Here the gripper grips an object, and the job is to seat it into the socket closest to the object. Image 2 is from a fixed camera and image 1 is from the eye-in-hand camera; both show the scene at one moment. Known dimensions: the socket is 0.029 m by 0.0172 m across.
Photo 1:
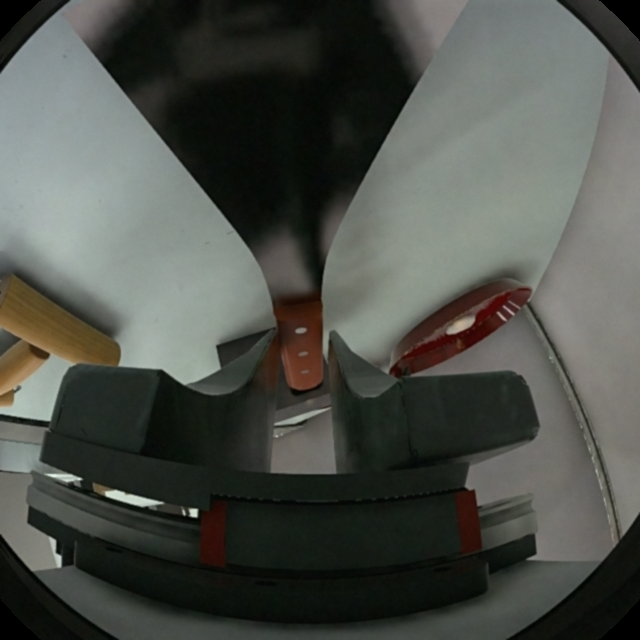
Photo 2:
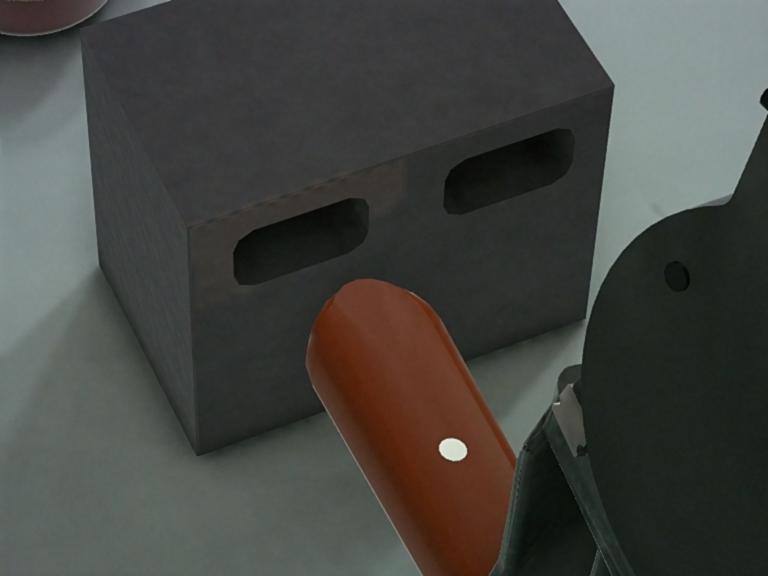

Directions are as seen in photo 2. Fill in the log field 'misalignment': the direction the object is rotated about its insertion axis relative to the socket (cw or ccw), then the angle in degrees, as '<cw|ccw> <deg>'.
cw 9
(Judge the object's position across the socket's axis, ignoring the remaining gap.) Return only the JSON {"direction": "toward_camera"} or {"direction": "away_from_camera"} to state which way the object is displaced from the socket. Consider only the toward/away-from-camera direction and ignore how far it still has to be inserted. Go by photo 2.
{"direction": "toward_camera"}
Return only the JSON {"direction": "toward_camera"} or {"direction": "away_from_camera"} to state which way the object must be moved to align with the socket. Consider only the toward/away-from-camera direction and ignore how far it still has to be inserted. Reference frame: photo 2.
{"direction": "away_from_camera"}
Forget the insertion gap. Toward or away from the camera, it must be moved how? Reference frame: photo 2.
Away from the camera
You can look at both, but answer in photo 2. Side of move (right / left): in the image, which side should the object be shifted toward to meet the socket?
Left
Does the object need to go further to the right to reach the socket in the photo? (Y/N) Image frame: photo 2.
N
